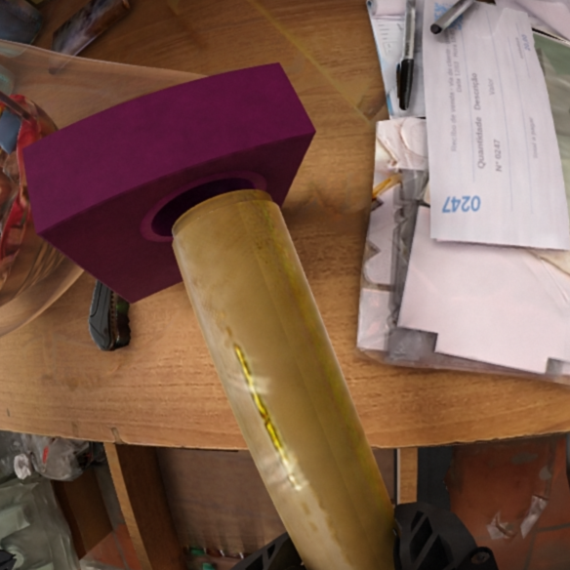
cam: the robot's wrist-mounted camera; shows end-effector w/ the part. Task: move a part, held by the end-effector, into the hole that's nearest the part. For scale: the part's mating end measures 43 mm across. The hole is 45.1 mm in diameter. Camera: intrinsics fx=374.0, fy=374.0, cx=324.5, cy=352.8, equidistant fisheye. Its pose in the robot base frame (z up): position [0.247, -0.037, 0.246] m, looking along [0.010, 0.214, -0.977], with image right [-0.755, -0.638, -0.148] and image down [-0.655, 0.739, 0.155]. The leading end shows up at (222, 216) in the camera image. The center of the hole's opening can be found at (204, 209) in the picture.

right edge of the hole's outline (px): (256, 188)
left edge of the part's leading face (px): (173, 235)
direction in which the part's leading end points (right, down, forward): [-0.36, -0.93, -0.06]
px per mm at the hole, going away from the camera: 0.9
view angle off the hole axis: 67 deg
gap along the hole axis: 8.3 mm
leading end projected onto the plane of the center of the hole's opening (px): (214, 198)
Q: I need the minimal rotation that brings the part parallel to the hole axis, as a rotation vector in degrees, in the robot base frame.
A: [-1, -1, 2]
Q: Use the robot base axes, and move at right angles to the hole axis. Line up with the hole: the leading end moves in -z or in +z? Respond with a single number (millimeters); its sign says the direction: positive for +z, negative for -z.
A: -3.8
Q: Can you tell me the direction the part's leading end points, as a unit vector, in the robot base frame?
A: [0.88, -0.48, -0.03]
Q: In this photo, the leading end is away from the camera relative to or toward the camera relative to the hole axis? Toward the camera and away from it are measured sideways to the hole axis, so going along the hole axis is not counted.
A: toward
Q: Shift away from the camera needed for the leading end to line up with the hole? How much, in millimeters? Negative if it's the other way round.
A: 5.8
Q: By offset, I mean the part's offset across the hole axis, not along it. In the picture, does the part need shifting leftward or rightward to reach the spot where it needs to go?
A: It needs shifting leftward.
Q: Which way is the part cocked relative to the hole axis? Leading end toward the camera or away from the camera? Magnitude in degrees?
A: away, 1 deg
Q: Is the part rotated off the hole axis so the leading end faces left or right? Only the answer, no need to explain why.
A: right
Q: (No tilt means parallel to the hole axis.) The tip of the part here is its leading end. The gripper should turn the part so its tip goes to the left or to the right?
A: So the tip goes to the left.
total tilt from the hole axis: 3 deg
